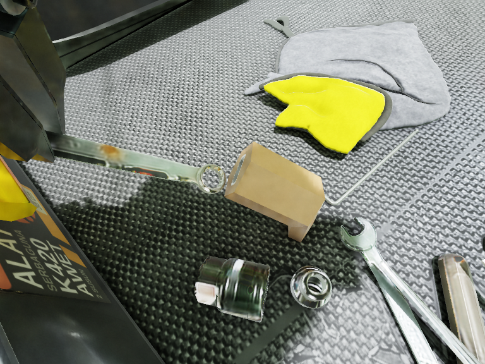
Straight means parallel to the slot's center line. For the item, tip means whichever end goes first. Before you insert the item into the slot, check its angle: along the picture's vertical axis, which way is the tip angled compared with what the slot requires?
Up
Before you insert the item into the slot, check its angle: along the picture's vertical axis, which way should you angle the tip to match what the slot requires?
Down
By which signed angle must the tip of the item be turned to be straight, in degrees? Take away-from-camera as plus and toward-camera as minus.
-10°
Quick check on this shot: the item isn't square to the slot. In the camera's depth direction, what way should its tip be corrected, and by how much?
Toward the camera, 10°
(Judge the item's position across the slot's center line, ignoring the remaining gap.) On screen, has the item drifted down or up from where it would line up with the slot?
Down
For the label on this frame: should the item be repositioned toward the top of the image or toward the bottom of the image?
Top
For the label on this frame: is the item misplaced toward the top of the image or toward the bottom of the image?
Bottom
